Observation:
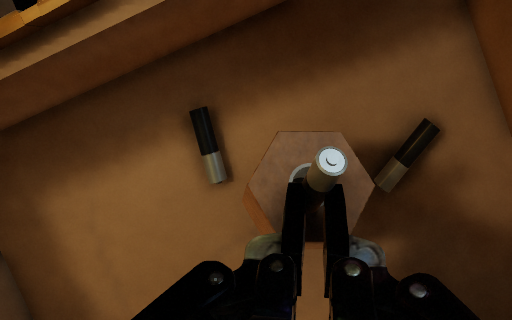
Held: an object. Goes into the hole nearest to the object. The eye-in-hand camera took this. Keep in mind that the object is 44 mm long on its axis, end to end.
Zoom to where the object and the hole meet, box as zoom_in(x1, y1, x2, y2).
zoom_in(240, 160, 380, 300)
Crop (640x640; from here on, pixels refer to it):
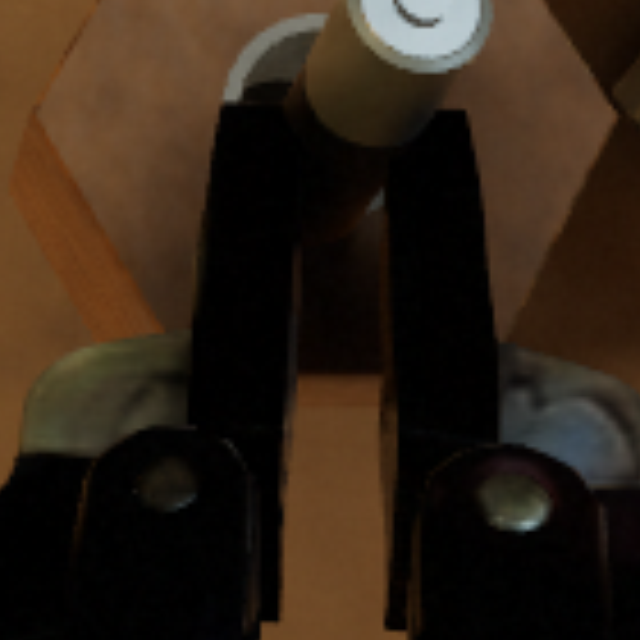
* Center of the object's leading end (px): (305, 190)
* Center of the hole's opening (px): (327, 114)
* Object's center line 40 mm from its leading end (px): (413, 18)
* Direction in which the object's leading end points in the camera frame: [-0.10, 0.39, 0.92]
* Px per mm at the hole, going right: 11.1
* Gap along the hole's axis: 0.7 mm
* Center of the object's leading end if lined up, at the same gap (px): (329, 113)
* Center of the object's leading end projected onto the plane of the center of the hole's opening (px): (304, 191)
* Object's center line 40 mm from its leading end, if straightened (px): (402, 101)
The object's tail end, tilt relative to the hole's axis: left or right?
Right
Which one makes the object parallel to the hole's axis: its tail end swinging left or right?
Left
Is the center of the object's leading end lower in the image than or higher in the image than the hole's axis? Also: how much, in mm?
Lower, 7.0 mm
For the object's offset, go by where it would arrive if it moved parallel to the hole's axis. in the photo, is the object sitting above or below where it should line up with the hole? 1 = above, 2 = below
2
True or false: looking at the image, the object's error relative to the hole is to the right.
False
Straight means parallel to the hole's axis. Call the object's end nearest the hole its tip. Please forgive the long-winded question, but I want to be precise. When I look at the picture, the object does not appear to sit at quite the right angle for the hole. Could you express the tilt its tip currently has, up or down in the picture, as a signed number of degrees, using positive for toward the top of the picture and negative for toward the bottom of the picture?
-9°
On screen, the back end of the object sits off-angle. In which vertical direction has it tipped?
Up
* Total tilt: 9°
